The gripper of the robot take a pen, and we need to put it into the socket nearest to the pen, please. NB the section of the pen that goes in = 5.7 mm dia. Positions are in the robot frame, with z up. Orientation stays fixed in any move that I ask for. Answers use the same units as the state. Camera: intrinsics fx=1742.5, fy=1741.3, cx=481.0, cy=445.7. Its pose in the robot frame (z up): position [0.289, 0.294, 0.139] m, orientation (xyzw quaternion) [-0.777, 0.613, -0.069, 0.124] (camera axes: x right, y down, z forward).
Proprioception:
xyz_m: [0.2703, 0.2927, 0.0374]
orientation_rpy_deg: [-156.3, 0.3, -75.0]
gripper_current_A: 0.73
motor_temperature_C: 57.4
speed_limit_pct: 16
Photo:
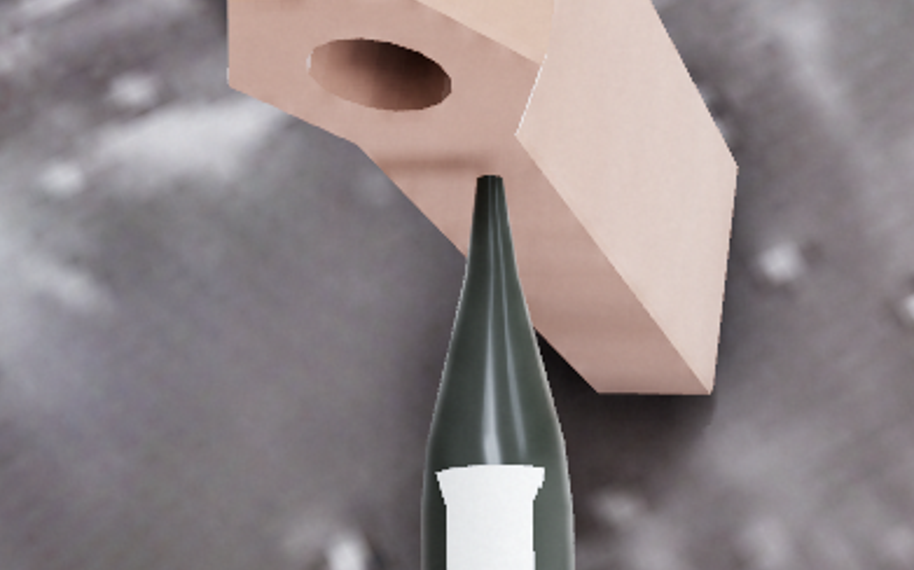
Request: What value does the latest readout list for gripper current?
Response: 0.73 A
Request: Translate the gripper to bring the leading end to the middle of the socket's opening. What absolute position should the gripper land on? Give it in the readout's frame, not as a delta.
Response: [0.2711, 0.2988, 0.0462]
